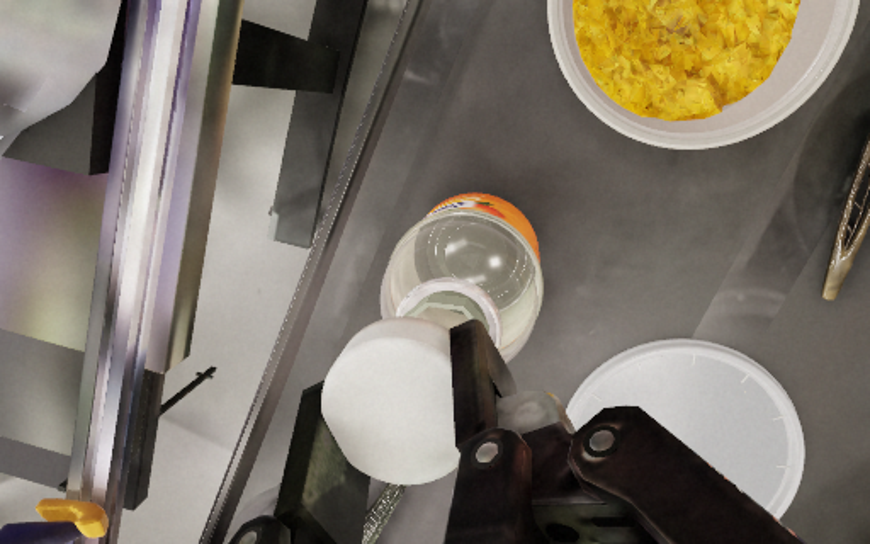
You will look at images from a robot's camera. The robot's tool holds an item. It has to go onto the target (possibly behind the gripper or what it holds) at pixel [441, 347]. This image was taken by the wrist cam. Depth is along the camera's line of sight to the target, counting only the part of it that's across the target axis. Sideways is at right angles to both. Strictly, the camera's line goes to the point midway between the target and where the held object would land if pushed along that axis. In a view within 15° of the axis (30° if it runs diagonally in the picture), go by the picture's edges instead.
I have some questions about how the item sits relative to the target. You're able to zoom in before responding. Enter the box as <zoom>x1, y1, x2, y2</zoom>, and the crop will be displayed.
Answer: <zoom>270, 220, 560, 510</zoom>
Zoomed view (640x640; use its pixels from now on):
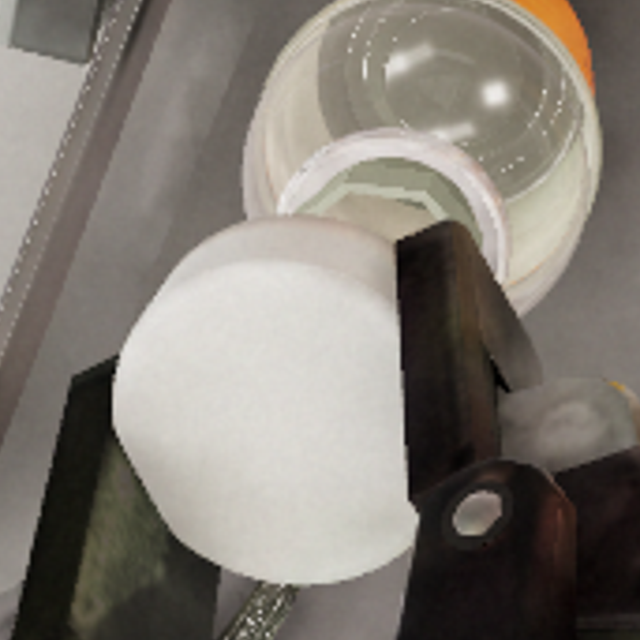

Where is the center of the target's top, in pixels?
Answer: [376, 281]

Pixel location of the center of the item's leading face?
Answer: [307, 369]

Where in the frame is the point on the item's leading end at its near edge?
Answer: [363, 224]

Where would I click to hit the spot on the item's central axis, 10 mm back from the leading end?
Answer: [287, 412]

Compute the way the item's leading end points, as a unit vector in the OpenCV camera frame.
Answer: [0.16, -0.26, 0.95]

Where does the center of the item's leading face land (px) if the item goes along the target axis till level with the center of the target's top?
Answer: [368, 226]

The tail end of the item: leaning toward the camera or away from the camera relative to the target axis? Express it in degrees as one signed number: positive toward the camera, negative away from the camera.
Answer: -3

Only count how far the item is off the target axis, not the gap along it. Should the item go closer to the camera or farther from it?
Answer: Farther
